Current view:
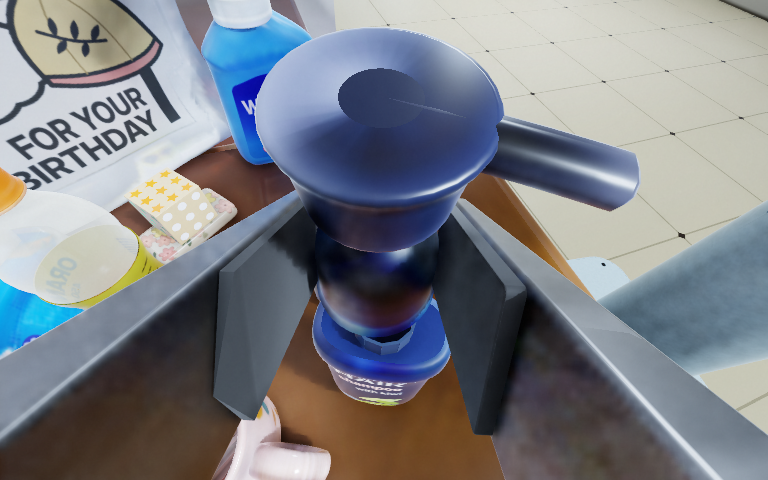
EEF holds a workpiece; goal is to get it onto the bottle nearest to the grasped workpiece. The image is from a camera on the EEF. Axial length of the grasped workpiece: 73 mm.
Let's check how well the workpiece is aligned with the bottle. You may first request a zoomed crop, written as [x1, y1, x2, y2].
[40, 0, 510, 470]
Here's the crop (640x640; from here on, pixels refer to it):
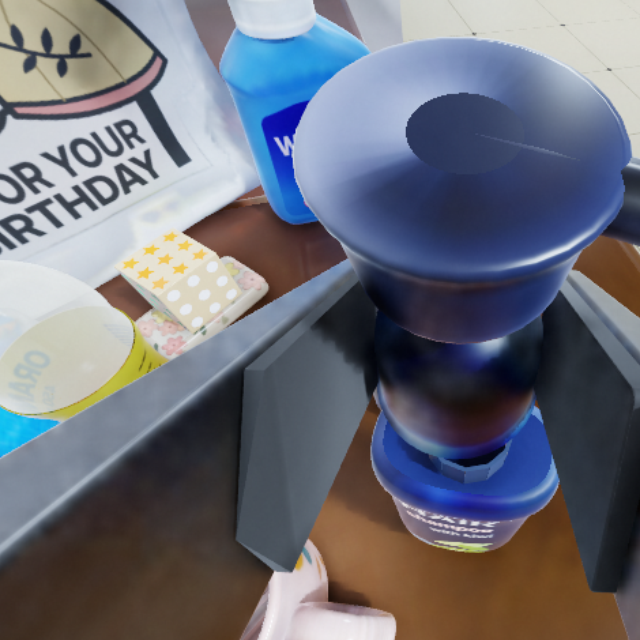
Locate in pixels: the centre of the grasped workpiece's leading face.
(457, 375)
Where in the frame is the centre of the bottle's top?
(469, 425)
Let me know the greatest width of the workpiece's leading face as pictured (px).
161 px
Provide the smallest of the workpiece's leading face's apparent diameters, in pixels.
152 px
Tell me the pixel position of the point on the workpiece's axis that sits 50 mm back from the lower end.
(461, 262)
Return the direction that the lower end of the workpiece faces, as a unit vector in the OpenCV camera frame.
[-0.03, 0.45, 0.89]
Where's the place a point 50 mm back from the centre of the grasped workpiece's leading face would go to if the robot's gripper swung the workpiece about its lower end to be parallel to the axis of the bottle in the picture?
(465, 230)
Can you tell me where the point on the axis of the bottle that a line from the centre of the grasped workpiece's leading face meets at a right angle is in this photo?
(477, 364)
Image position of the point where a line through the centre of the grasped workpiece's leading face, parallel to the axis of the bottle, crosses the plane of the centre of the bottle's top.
(455, 434)
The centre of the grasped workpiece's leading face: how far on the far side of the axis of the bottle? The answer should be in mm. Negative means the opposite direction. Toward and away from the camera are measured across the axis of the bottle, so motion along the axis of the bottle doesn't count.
-4
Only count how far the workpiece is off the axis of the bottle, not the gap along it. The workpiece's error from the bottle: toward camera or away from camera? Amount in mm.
Toward camera, 4 mm.
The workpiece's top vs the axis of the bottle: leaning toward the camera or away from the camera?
Toward
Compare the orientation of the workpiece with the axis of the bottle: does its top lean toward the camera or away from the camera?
Toward
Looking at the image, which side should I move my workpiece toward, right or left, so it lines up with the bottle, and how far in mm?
Right, 5 mm
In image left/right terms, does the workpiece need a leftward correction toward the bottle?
No
